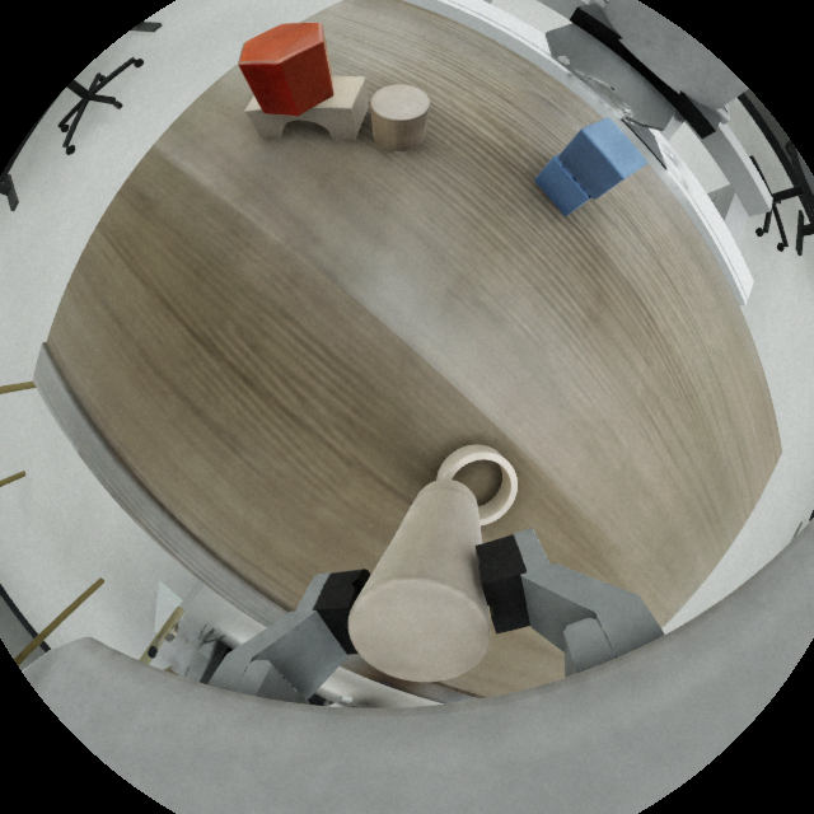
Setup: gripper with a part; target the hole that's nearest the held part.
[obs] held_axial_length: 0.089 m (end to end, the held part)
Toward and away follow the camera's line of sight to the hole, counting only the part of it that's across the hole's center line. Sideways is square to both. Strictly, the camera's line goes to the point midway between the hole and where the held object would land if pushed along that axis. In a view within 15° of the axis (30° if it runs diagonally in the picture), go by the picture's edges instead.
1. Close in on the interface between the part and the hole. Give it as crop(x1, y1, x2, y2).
crop(280, 430, 610, 760)
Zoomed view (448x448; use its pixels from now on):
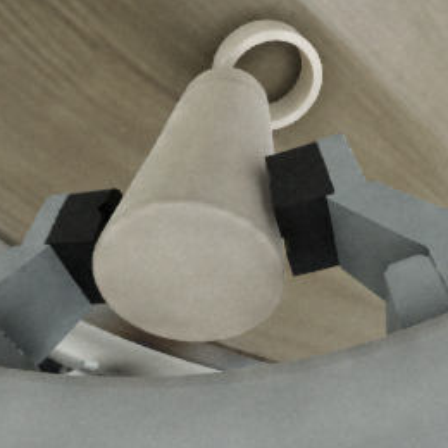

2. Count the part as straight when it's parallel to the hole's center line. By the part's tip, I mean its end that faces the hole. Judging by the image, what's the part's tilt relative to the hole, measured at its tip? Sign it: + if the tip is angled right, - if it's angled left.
7°

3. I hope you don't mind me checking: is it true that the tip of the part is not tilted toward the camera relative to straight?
Yes

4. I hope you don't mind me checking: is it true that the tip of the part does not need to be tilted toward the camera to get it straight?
No
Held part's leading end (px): (224, 109)
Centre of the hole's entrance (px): (271, 82)
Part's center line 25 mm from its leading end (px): (219, 135)
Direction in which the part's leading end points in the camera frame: [0.17, 0.02, 0.99]
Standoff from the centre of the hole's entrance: 13.1 mm
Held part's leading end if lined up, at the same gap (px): (281, 98)
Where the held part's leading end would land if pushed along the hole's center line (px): (219, 92)
